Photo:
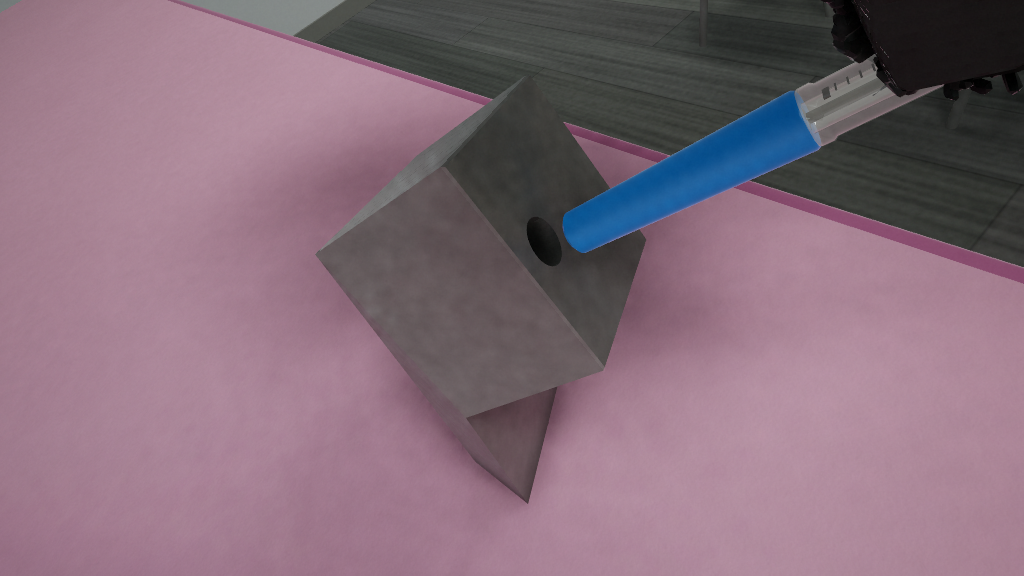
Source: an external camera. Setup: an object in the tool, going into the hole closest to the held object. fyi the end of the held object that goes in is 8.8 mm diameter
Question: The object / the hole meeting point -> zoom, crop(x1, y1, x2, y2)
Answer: crop(510, 100, 770, 360)
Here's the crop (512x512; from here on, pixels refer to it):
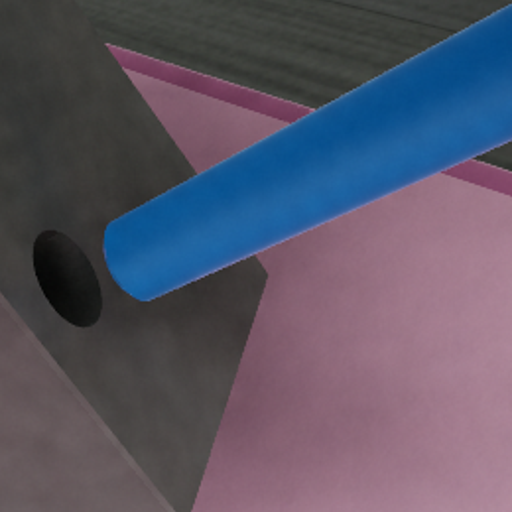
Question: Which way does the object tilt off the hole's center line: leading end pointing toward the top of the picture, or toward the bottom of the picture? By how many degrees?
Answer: 0.8° up
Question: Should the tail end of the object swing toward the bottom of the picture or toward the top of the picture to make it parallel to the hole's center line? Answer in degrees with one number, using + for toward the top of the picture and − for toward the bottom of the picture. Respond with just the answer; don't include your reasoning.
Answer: 0.8
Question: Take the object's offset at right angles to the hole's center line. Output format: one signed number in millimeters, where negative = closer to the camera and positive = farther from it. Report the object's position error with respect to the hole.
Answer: 0.9
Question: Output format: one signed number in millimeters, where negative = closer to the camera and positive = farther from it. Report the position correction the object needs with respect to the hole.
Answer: -0.9
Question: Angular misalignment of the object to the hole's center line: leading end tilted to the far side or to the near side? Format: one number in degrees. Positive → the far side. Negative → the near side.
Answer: -0.9
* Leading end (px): [124, 264]
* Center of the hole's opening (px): [68, 278]
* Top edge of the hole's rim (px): [43, 230]
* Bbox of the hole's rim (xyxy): [32, 230, 101, 327]
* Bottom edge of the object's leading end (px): [143, 303]
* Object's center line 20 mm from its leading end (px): [323, 166]
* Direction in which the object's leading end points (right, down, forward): [-0.74, 0.35, 0.57]
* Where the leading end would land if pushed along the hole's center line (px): [78, 287]
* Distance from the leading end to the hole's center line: 1.5 mm
